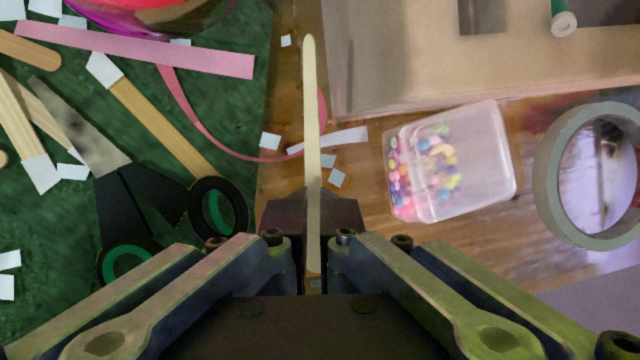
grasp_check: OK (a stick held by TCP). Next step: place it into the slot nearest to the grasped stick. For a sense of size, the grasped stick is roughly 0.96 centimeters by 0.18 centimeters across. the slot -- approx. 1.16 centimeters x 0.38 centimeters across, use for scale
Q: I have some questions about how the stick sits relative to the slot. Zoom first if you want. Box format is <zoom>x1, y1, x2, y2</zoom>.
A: <zoom>260, 210, 360, 310</zoom>
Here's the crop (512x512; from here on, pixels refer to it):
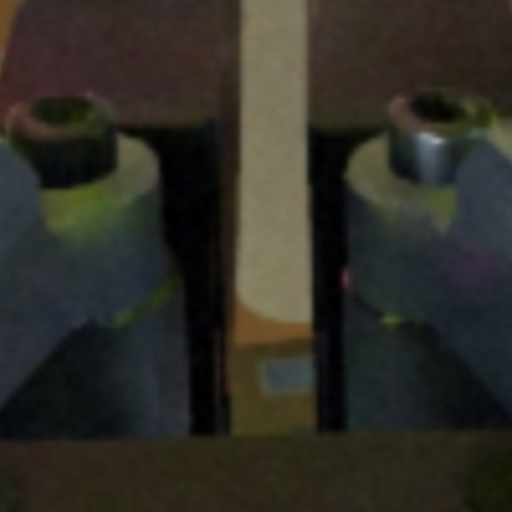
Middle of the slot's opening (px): (325, 370)
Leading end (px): (286, 316)
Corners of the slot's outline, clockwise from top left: (264, 363), (379, 348), (386, 378), (270, 393)
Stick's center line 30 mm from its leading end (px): (279, 72)
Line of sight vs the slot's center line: 40°
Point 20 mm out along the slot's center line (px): (327, 228)
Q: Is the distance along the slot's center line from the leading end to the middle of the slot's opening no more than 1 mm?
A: No
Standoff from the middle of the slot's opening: 0.0077 m
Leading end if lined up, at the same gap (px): (326, 318)
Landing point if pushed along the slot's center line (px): (287, 369)
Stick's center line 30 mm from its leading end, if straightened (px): (286, 84)
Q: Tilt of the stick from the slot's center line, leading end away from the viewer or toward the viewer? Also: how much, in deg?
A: Toward, 3°
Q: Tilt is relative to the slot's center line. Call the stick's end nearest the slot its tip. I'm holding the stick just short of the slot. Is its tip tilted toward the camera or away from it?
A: Toward the camera.
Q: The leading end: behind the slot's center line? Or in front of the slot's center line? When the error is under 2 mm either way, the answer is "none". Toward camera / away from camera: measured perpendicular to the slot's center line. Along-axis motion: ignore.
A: none
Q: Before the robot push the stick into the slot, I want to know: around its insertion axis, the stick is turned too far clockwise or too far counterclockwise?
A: Too far clockwise
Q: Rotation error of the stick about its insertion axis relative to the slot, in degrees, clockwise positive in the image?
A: +19
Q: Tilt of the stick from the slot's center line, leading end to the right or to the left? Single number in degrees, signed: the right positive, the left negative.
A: 1
